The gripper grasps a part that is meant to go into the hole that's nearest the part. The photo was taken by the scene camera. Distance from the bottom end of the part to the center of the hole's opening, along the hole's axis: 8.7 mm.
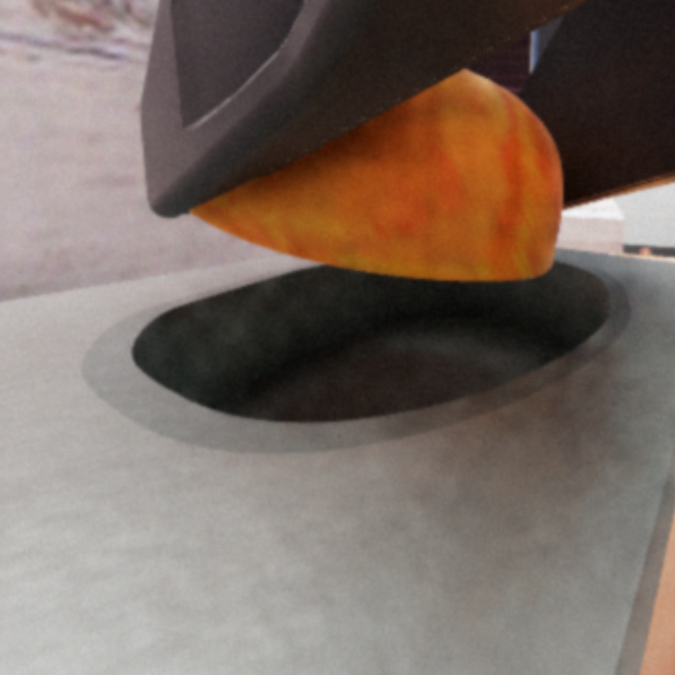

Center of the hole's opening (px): (426, 291)
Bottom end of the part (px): (400, 225)
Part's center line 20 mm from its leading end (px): (436, 103)
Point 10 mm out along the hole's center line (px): (428, 223)
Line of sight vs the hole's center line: 74°
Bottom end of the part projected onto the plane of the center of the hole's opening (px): (400, 279)
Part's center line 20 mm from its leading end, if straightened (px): (402, 97)

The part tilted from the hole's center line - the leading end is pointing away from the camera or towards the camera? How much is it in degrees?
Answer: Away, 3°

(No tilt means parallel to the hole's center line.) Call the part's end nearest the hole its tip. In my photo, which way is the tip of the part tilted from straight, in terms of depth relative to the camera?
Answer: Away from the camera

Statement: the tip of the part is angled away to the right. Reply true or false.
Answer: false

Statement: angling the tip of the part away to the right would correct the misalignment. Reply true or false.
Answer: true

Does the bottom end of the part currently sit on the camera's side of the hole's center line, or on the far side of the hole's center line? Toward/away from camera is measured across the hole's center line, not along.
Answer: Far side

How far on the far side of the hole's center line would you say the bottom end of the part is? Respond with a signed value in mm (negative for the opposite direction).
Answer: 8
